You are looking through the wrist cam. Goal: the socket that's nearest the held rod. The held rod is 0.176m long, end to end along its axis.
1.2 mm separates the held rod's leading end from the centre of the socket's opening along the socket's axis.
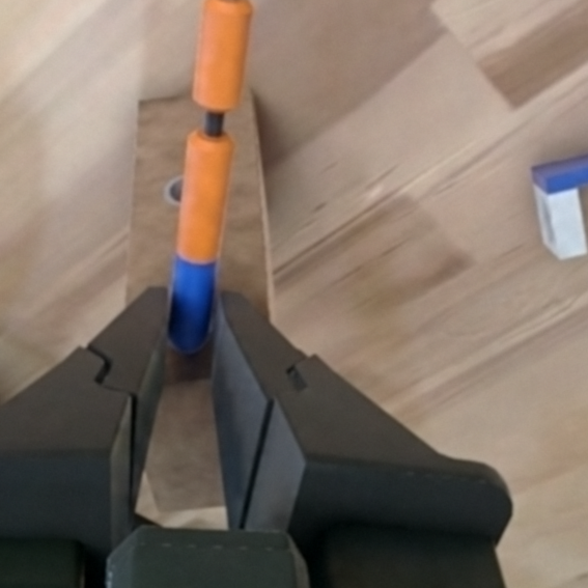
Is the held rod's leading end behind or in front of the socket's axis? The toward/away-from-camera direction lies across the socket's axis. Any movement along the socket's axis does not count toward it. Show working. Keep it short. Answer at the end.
Leading end at (185, 348), socket at (189, 327)
Gap along the axis ≈ 1.2 mm
Pushed straight in, it lands at (186, 352)
Its miss has a component of 24.2 px toward the viewer
Scale that way ≈ 3.55 px/mm
Offset = 24.2 / 3.55 = 6.8 mm
Answer: in front

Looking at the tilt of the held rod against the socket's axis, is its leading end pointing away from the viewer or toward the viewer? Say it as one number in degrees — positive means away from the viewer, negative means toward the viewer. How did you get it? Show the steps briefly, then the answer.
If it were straight, the held rod would be seen about 43° from end-on
It's seen about 50° from end-on
Its rear end leans 50 - 43 = 7° away from the viewer, so its leading end points toward the viewer
Answer: -7

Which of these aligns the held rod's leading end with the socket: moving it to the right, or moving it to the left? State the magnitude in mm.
right, 1.6 mm

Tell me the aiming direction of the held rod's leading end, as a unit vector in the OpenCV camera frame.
[-0.14, 0.78, 0.61]

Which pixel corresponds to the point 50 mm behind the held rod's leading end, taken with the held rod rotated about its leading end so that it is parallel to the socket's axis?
(139, 147)

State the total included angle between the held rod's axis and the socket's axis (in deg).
16°
